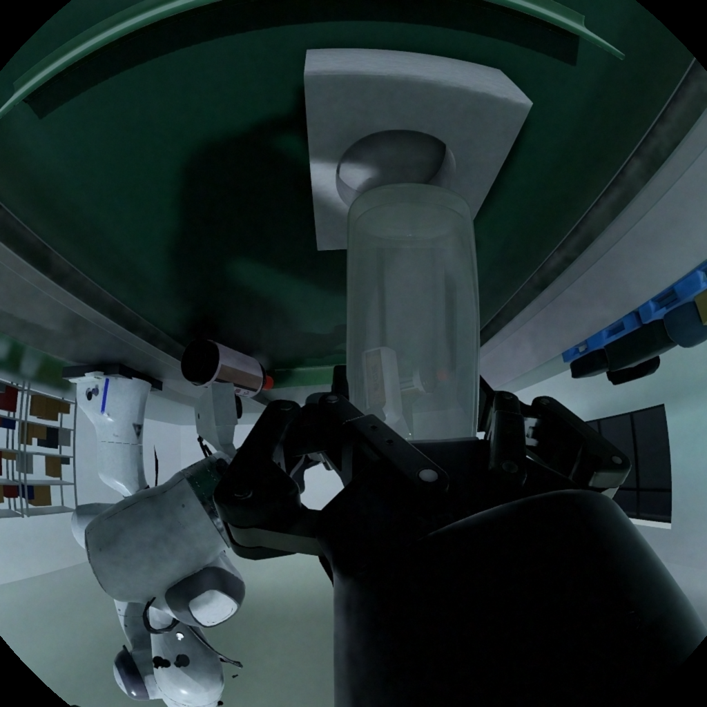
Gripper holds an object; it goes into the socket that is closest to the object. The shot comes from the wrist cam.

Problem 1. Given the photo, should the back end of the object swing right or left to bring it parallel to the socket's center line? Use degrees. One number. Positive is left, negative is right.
-9.3

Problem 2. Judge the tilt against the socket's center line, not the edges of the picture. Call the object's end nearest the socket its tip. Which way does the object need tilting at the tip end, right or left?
Left

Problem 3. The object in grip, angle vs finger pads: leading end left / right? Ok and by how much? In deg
0.6° left

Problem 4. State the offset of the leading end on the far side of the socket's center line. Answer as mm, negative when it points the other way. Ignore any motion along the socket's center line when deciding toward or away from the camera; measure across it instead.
9

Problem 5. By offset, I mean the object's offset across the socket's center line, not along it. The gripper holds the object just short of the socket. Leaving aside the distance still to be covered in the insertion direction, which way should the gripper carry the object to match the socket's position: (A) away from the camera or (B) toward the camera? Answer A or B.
B

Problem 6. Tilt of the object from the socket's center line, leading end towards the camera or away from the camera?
Towards
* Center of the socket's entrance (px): [396, 178]
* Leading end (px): [408, 210]
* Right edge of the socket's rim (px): [456, 167]
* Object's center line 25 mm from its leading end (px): [410, 254]
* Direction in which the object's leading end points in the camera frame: [0.00, -1.00, -0.01]
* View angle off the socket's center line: 42.1°
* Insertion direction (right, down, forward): [-0.08, -0.95, 0.29]

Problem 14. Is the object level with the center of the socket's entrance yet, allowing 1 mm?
No
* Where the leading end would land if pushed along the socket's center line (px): [403, 188]
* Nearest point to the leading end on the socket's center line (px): [402, 201]
